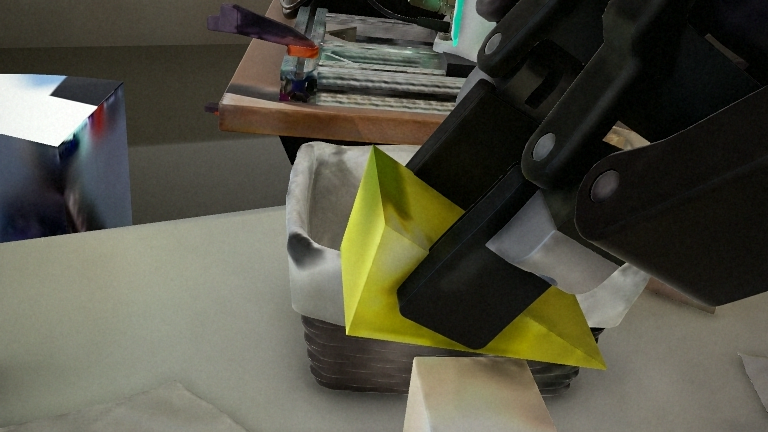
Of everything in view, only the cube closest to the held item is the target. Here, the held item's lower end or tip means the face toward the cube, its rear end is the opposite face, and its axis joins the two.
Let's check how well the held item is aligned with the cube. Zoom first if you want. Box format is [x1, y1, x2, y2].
[250, 22, 660, 432]
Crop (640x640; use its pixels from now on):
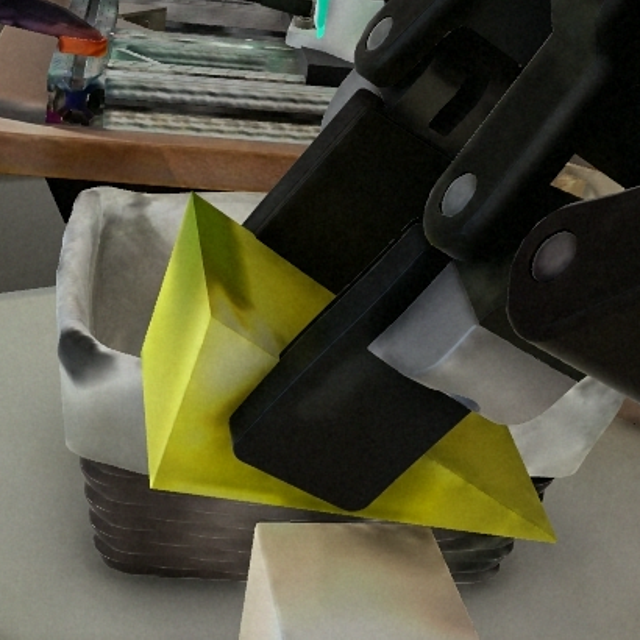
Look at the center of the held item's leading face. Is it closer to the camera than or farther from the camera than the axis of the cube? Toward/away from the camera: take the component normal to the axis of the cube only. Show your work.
Lower end at x=342, y=445, cube at x=364, y=581
Gap along the axis ≈ 16.8 mm
Pushed straight on, it lands at x=326, y=535
Its miss has a component of 36.6 px farther from the camera
Scale that way ≈ 4.15 px/mm
Offset = 36.6 / 4.15 = 8.8 mm
Answer: Farther
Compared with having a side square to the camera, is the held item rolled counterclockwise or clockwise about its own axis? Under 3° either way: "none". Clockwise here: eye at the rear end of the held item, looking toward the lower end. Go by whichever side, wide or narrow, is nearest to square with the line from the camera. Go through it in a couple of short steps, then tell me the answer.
Across its lower end, its midline runs from x=145, y=415 to x=524, y=472
Square to the camera, that would run from x=161, y=358 to x=533, y=536
So it's rolled about 27° counterclockwise
Answer: Counterclockwise
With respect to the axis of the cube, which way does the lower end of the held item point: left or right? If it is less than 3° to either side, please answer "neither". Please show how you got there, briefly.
Lower end at x=342, y=445
10 mm back along its center line: x=365, y=394
If it were straight, that would be at x=352, y=387
The difference has a component of 14.2 px right
At about 7.01 px/mm, that's 14.2 / 7.01 = 2.0 mm
Its rear end leans asin(2.0 / 10) = 12° that way, so its lower end points left
Answer: Left
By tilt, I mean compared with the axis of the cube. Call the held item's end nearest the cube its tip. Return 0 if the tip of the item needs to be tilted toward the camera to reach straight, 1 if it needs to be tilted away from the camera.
0
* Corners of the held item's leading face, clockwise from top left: x=140, y=351, x=496, y=409, x=555, y=544, x=150, y=489
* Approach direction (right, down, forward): [-0.10, 0.89, 0.45]
